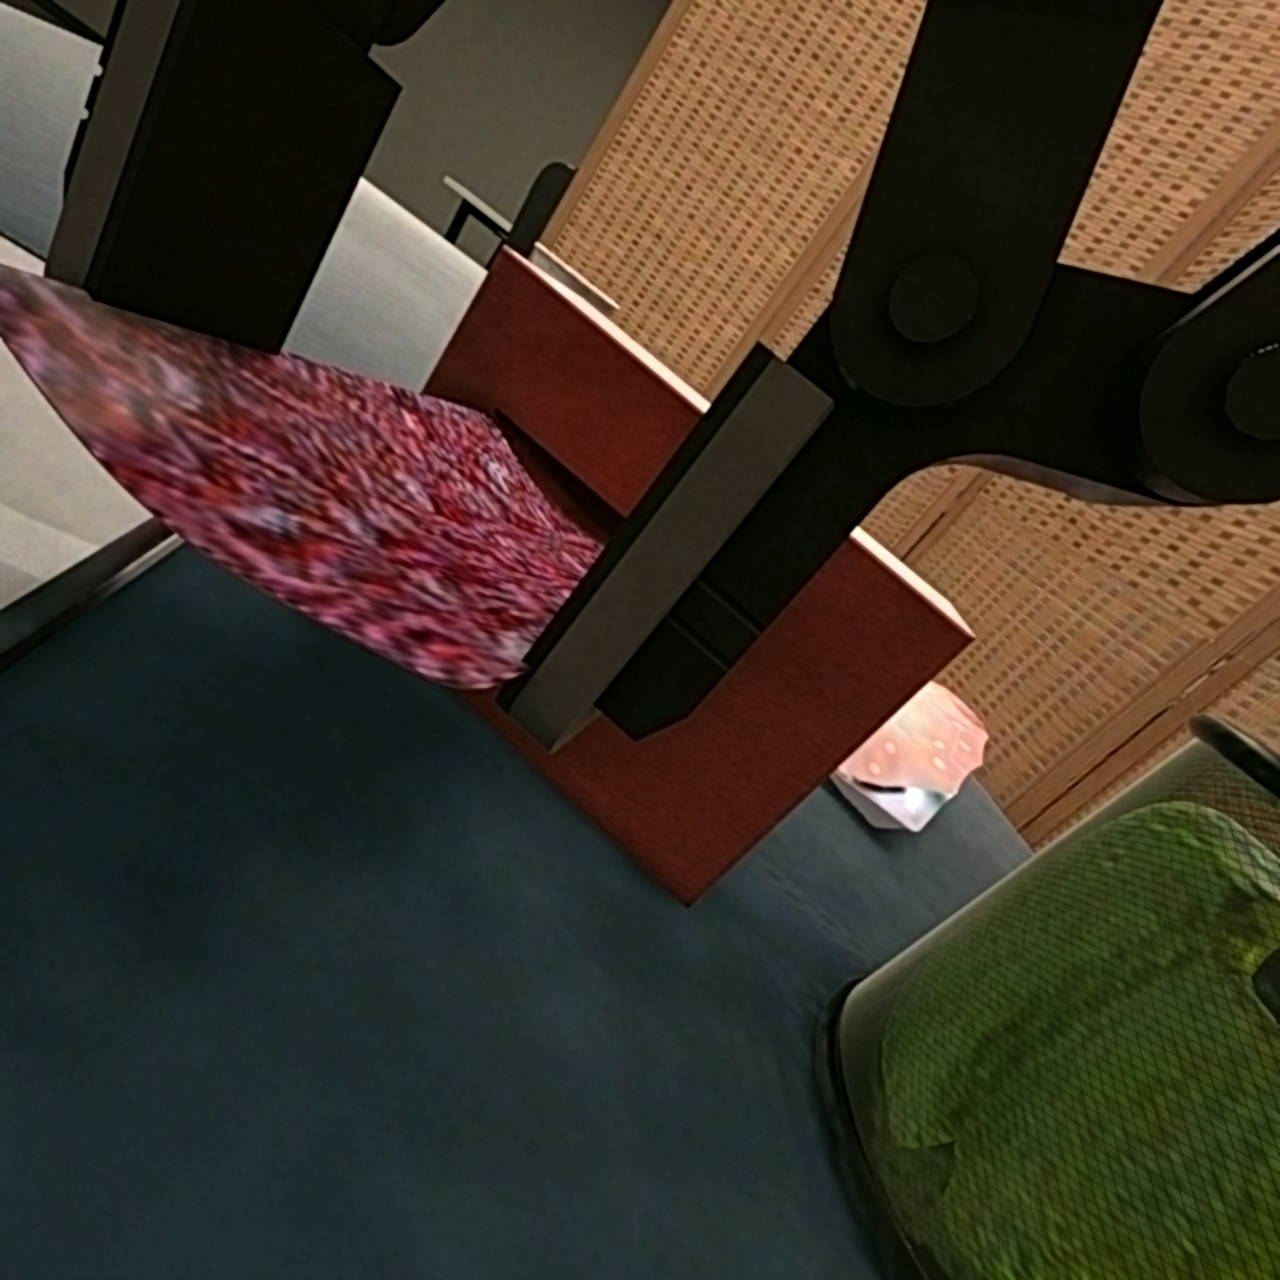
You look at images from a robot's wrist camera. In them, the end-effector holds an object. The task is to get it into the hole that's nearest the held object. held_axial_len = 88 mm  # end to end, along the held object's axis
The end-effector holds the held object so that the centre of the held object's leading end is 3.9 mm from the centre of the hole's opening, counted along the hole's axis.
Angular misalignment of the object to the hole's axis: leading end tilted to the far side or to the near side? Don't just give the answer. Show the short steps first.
If it were straight, the object would be seen about 23° from end-on
It's seen about 20° from end-on
Its tail end leans 23 - 20 = 3° to the near side, so its leading end points to the far side
Answer: far side
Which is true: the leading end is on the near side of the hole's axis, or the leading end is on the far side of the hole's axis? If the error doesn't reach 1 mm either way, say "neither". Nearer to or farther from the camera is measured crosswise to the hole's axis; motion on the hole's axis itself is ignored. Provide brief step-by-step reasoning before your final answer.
Leading end at [580, 516], hole at [588, 514]
Gap along the axis ≈ 3.9 mm
Pushed straight in, it lands at [588, 515]
Its miss has a component of 0.7 px to the far side
Scale that way ≈ 4.55 px/mm
Offset = 0.7 / 4.55 = 0.2 mm
Answer: neither
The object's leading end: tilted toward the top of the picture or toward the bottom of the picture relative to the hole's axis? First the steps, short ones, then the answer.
Leading end at [580, 516]
50 mm back along its center line: [445, 507]
If it were straight, that would be at [430, 530]
The difference has a component of 22.2 px toward the top of the picture
At about 7.95 px/mm, that's 22.2 / 7.95 = 2.8 mm
Its tail end leans asin(2.8 / 50) = 3° that way, so its leading end points toward the bottom of the picture
Answer: down
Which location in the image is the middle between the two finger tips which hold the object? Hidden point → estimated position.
[367, 492]
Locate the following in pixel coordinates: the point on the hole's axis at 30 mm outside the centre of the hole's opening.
[519, 520]
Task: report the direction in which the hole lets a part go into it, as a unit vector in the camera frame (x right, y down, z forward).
[0.31, -0.21, 0.93]
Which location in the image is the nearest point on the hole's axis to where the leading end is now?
[581, 515]
